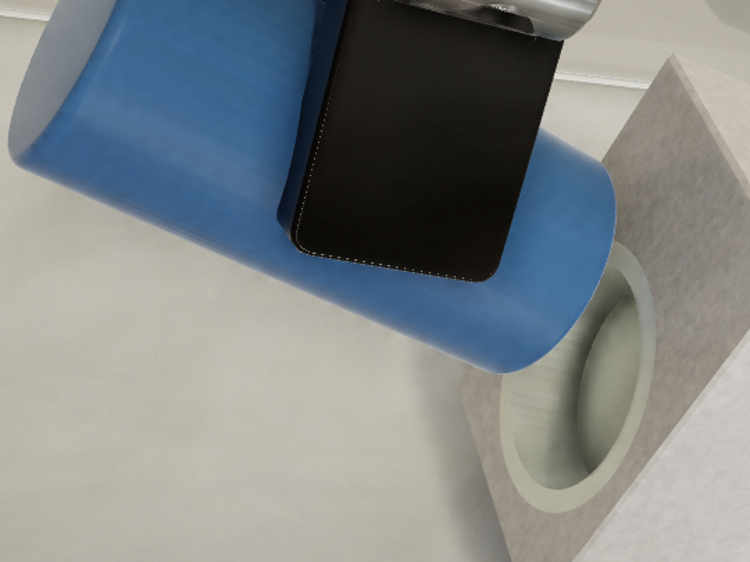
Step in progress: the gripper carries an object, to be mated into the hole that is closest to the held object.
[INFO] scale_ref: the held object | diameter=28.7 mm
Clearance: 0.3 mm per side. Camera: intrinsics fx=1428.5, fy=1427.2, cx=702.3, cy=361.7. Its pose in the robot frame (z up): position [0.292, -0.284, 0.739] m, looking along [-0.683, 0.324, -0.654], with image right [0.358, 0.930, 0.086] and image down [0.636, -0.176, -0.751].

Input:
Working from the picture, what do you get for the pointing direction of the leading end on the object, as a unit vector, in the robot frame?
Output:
[0.08, 0.80, -0.60]
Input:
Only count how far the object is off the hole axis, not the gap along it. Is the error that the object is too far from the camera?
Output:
No
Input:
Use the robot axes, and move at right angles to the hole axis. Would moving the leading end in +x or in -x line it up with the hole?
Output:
+x
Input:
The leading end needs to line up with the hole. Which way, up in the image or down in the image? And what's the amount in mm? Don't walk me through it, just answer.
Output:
12.0 mm down
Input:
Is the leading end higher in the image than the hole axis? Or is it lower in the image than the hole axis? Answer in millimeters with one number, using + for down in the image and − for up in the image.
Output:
-12.0
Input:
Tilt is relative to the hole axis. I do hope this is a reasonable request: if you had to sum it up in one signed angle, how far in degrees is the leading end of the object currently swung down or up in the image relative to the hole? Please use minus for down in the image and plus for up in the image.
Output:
-10°
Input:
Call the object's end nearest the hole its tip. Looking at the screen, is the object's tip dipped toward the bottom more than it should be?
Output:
Yes
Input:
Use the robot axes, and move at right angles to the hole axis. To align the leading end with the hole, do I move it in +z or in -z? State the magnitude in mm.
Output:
10.3 mm -z
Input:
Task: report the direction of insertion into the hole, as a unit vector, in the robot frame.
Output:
[0.00, 0.88, -0.47]
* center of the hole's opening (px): (572, 373)
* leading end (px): (542, 265)
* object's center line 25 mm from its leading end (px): (363, 175)
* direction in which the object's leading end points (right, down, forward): [0.72, 0.36, 0.59]
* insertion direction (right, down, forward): [0.78, 0.20, 0.59]
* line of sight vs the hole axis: 59°
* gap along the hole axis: 9.4 mm
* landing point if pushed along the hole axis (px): (606, 283)
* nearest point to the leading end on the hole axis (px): (507, 359)
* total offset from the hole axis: 12.3 mm
